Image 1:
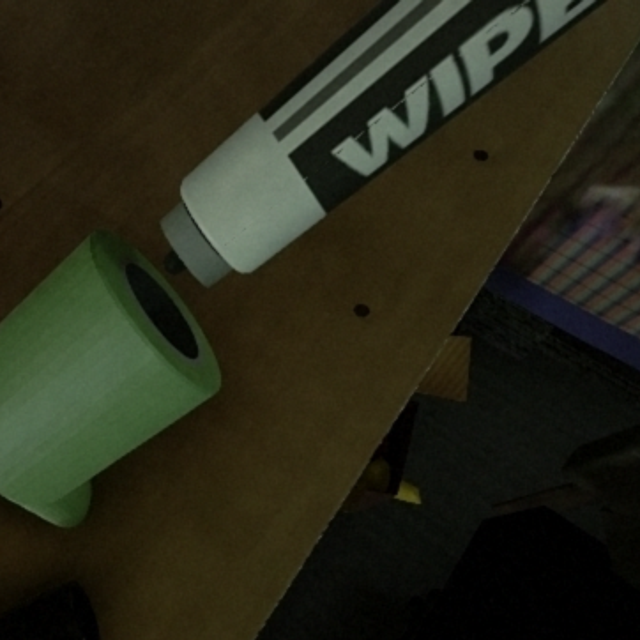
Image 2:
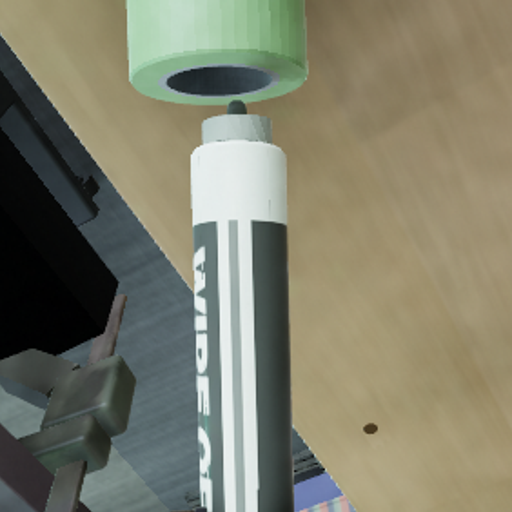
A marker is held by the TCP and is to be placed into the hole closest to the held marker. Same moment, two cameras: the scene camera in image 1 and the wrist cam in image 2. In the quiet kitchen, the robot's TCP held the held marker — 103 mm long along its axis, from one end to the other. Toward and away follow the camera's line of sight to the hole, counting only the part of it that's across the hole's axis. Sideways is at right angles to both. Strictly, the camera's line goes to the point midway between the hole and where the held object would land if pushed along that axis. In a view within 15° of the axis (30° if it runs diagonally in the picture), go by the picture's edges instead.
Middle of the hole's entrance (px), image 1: (163, 310)
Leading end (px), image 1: (165, 271)
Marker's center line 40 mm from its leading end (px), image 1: (399, 74)
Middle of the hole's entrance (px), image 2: (219, 81)
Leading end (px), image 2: (236, 99)
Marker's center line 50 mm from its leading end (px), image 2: (243, 366)
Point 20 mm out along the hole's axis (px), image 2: (223, 184)
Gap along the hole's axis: 5 mm
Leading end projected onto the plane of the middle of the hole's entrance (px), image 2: (235, 75)
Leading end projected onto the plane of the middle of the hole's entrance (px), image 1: (144, 288)
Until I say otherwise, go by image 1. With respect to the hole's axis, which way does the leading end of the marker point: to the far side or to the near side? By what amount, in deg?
Far side, 0.7°
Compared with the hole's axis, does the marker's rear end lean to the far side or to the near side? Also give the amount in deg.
Near side, 0.7°
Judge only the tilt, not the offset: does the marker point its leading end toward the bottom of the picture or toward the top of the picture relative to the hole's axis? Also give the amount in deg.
Up, 0.5°
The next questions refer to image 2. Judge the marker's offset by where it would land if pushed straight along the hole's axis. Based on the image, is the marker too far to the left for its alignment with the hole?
No
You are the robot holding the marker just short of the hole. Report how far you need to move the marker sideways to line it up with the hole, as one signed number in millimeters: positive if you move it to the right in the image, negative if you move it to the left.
-3 mm
